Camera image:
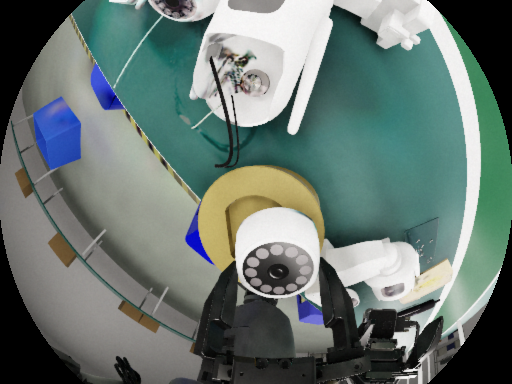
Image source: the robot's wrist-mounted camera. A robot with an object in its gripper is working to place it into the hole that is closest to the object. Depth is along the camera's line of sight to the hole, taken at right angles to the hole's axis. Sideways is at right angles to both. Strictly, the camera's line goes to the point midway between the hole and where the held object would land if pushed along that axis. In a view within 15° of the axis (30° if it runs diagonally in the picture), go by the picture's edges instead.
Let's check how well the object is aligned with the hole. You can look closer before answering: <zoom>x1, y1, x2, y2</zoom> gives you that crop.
<zoom>200, 120, 400, 320</zoom>
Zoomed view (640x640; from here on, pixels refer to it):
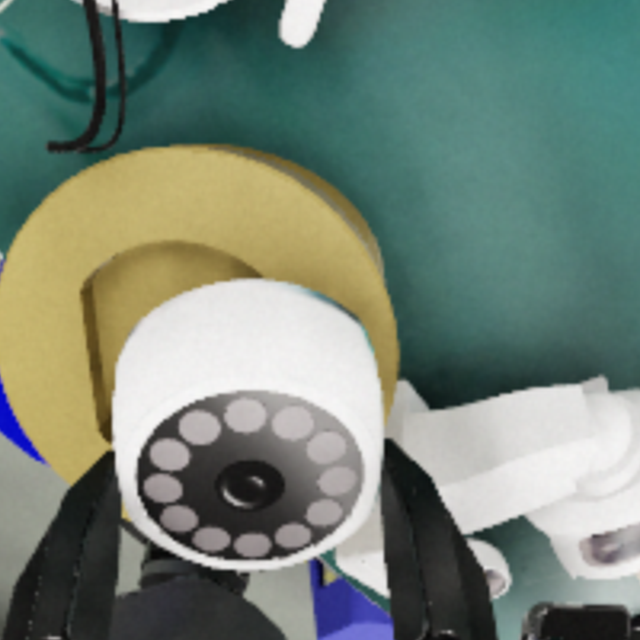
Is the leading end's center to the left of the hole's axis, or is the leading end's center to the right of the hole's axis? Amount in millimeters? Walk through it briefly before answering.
Leading end at [249, 419], hole at [177, 366]
Gap along the axis ≈ 27.1 mm
Pushed straight in, it lands at [262, 381]
Its miss has a component of 81.7 px to the right
Scale that way ≈ 3.11 px/mm
Offset = 81.7 / 3.11 = 26.3 mm
So: Right, 26.3 mm
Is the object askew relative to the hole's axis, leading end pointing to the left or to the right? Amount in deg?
Left, 11 degrees
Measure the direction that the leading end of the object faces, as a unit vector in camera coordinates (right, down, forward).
[0.11, -0.25, 0.96]
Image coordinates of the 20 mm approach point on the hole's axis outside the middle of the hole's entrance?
[159, 391]
